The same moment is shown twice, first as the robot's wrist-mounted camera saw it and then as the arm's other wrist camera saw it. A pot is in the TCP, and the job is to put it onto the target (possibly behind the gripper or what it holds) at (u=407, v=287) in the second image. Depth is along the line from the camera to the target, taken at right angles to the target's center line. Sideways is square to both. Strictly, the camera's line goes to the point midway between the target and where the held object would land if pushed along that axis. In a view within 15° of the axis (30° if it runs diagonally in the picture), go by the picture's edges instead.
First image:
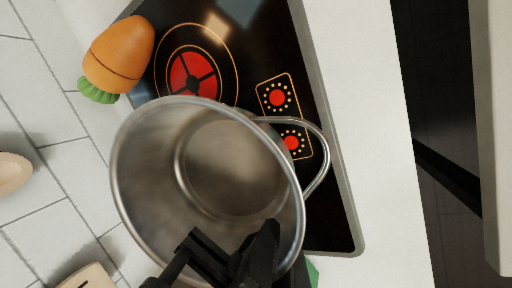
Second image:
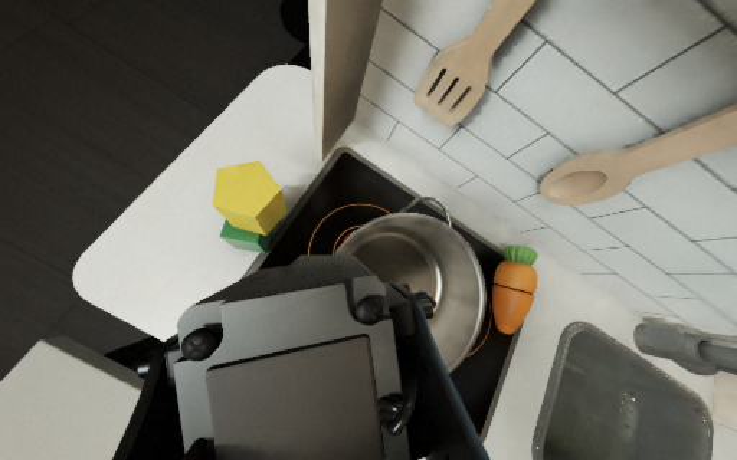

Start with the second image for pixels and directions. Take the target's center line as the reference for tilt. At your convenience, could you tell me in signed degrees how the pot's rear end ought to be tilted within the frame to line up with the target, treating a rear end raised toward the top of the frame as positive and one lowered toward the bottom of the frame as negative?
+9°

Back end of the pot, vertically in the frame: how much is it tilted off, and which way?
9°, down

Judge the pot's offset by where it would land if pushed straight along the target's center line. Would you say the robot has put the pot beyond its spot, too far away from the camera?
No
